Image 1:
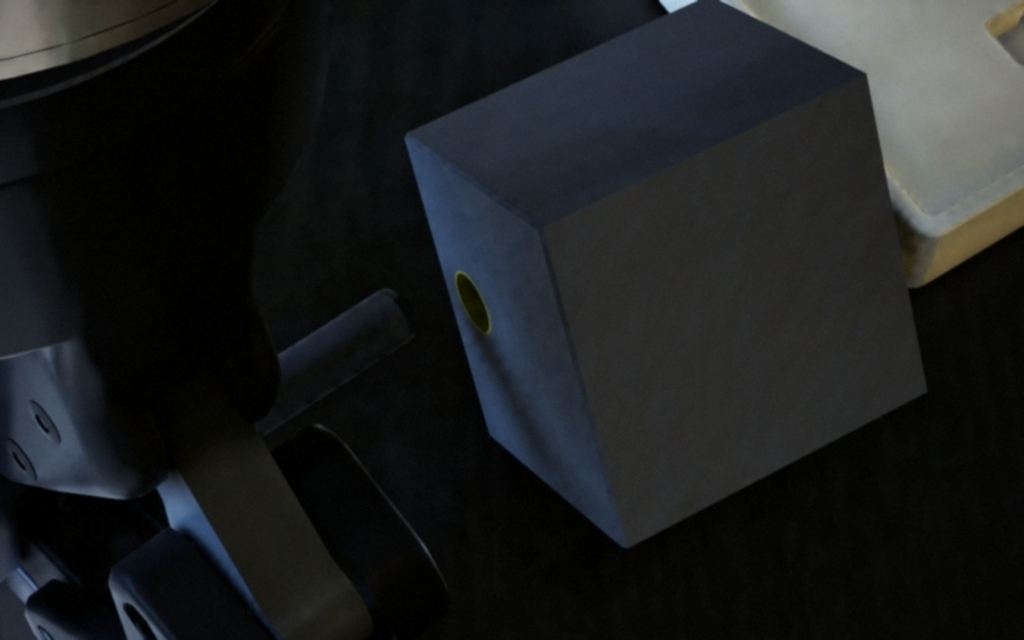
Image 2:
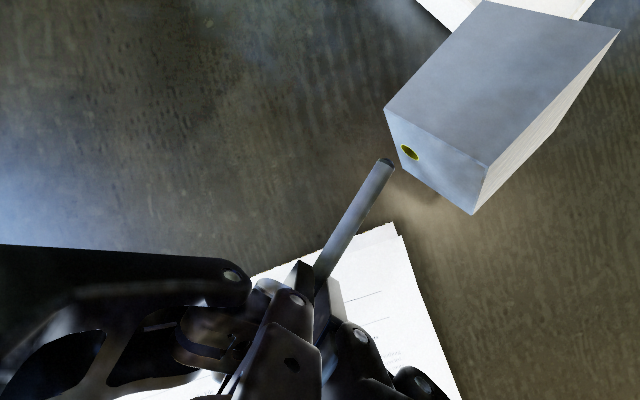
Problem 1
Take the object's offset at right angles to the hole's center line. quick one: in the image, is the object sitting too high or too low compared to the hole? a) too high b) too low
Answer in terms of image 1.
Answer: a
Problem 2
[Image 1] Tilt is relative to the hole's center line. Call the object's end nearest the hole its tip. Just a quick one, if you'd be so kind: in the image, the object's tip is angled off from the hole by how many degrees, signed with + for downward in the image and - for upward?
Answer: -7°
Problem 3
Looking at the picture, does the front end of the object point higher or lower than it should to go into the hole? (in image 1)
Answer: higher
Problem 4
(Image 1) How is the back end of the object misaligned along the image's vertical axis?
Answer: Tilted down
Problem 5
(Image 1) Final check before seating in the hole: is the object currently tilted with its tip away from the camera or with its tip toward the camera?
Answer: It is tilted with its tip 10° away from the camera.
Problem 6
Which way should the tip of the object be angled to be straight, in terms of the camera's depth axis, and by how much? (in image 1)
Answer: Toward the camera, 10°
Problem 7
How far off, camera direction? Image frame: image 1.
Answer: 2.5 mm too far from the camera.
